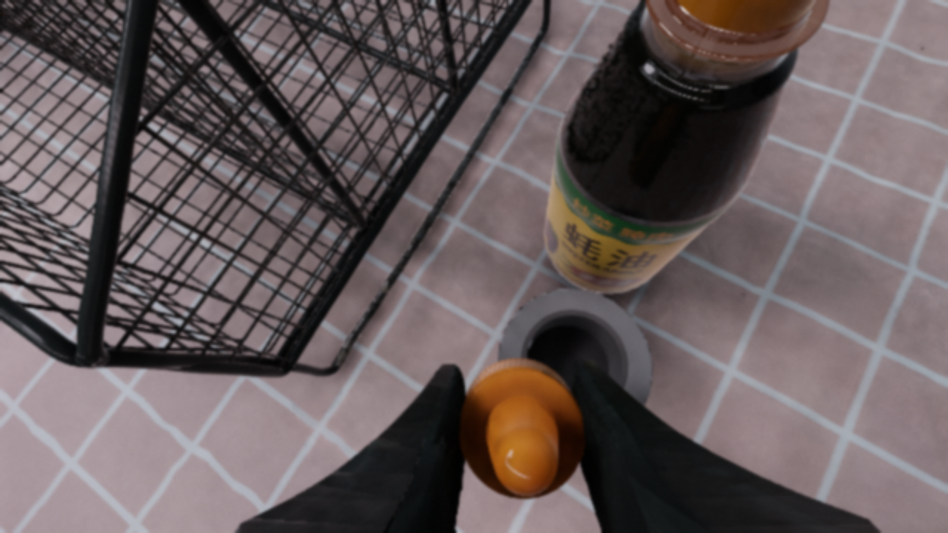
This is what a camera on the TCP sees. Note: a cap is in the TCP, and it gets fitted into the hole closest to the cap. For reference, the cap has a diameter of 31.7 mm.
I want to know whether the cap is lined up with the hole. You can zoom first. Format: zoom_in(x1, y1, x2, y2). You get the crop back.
zoom_in(360, 183, 710, 533)
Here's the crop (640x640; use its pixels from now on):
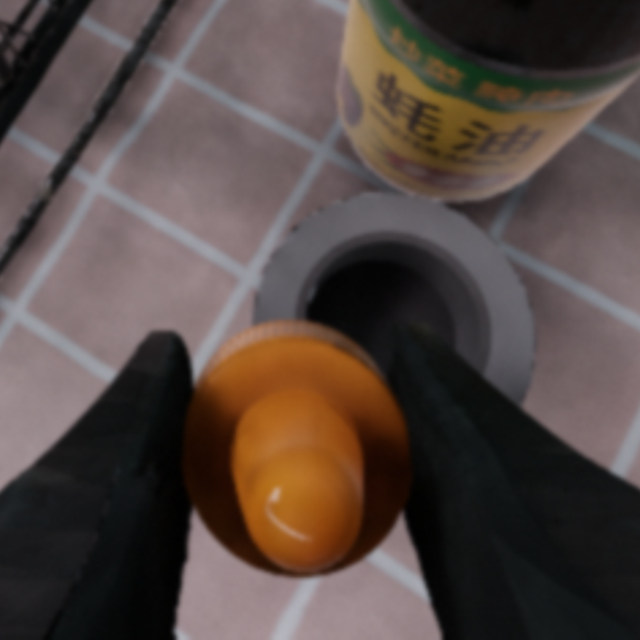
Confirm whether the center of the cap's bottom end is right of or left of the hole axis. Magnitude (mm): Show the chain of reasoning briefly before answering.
Leading end at (291, 425), hole at (391, 326)
Gap along the axis ≈ 25.4 mm
Pushed straight in, it lands at (292, 418)
Its miss has a component of 104.0 px left
Scale that way ≈ 5.43 px/mm
Offset = 104.0 / 5.43 = 19.2 mm
Answer: left, 19.2 mm
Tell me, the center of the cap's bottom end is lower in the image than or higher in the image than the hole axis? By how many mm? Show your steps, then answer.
Leading end at (291, 425), hole at (391, 326)
Gap along the axis ≈ 25.4 mm
Pushed straight in, it lands at (292, 418)
Its miss has a component of 92.3 px down in the image
Scale that way ≈ 5.59 px/mm
Offset = 92.3 / 5.59 = 16.5 mm
Answer: lower, 16.5 mm
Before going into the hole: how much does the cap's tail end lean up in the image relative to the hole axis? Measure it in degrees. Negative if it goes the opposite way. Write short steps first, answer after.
Leading end at (291, 425)
30 mm back along its center line: (297, 478)
If it were straight, that would be at (291, 438)
The difference has a component of 40.2 px down in the image
At about 9.34 px/mm, that's 40.2 / 9.34 = 4.3 mm
Its tail end leans asin(4.3 / 30) = 8° that way, so its leading end points up in the image
Answer: -8
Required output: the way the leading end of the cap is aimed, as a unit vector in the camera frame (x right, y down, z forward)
[0.09, 0.15, 0.98]
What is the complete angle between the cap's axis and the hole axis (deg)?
8°
